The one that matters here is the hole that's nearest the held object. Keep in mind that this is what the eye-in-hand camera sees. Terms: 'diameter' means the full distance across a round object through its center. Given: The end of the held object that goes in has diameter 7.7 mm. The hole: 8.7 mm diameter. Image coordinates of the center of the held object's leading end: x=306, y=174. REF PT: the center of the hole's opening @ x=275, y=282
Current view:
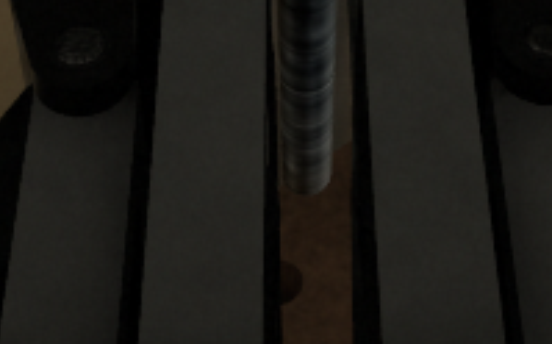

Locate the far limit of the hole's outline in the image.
x=275, y=259
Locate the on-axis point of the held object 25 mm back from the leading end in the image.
x=306, y=107
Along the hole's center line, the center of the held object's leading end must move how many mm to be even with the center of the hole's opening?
13.4 mm
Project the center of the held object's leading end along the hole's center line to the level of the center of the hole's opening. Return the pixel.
x=306, y=233
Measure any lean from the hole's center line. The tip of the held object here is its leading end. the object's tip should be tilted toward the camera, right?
yes
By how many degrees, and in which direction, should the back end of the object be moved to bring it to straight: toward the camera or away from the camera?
21°, away from the camera
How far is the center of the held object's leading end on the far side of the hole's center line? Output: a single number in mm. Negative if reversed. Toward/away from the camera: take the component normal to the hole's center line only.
9.5
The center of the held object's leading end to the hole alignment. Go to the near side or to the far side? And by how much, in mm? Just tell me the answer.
9.5 mm to the near side
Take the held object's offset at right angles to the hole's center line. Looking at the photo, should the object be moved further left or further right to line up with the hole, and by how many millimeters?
Further left, 5.0 mm
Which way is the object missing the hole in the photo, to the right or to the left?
It's missing it to the right.
